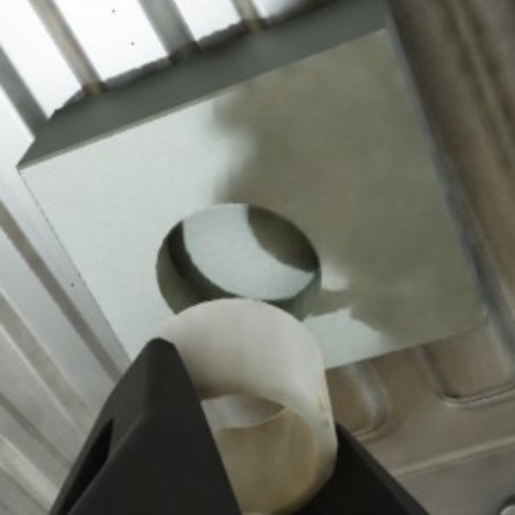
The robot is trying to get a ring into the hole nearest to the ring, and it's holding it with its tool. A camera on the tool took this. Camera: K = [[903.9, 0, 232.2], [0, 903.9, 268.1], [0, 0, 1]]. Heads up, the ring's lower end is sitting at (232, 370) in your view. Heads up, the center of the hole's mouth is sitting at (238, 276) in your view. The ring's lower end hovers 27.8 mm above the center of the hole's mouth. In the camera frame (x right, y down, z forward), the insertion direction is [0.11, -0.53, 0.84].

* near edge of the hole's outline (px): (250, 204)
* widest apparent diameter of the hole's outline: 166 px
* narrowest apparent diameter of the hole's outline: 138 px
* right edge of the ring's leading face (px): (321, 378)
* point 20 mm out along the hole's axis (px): (226, 340)
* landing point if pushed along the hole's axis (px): (247, 278)
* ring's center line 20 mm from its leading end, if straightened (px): (217, 457)

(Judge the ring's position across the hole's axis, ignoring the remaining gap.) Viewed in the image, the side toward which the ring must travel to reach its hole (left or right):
Left

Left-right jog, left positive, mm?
2 mm

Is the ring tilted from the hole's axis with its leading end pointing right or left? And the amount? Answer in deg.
left, 8°

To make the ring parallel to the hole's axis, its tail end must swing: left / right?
left
